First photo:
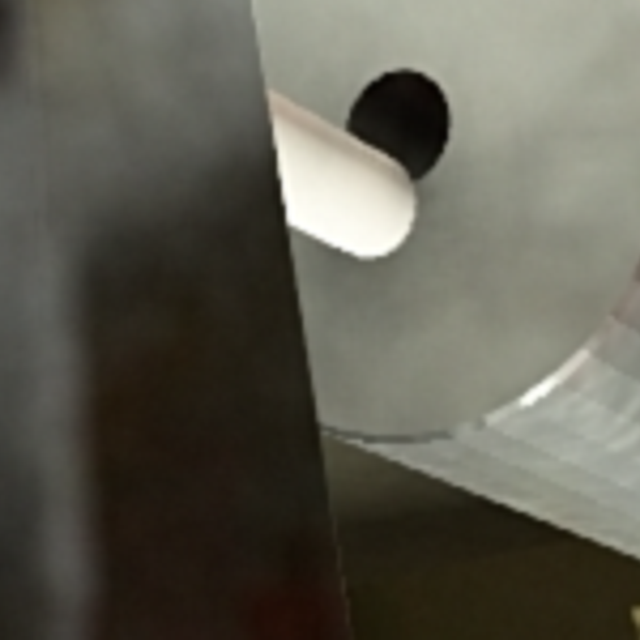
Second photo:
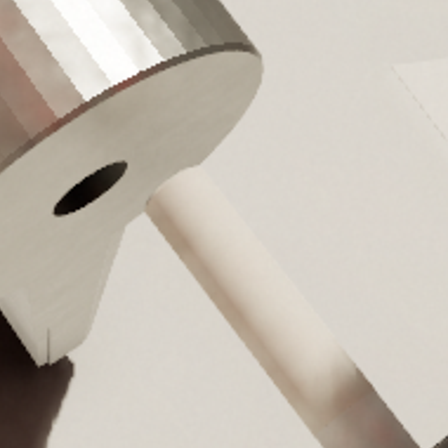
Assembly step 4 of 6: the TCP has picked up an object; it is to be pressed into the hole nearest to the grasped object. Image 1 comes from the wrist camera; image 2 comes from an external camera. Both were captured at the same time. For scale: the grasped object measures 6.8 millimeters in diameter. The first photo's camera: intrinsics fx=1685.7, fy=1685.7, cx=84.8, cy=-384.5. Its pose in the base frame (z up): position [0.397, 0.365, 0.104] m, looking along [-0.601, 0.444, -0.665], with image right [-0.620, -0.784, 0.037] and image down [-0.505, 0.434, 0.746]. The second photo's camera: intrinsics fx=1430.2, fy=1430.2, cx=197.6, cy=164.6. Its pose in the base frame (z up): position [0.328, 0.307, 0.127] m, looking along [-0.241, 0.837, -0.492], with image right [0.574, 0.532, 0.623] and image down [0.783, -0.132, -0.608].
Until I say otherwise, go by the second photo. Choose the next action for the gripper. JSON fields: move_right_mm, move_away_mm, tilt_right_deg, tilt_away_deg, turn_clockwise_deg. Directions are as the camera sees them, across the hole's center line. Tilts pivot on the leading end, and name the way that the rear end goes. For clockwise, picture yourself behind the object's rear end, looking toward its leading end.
{"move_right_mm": -6.3, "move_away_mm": 4.3, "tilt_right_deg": -2, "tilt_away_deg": 2, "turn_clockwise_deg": 0}
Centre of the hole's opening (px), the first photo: (397, 127)
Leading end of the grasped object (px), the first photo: (374, 207)
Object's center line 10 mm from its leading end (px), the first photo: (295, 166)
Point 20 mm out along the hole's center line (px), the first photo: (242, 29)
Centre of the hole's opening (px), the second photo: (90, 189)
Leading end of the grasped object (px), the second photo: (171, 187)
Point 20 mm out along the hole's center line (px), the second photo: (209, 357)
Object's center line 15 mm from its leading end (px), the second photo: (268, 314)
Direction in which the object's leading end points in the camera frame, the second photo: [-0.59, -0.76, 0.27]
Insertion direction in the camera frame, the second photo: [-0.57, -0.78, 0.24]
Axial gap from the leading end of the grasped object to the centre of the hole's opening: 5.7 mm
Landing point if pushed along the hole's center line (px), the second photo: (137, 140)
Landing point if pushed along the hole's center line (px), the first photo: (415, 230)
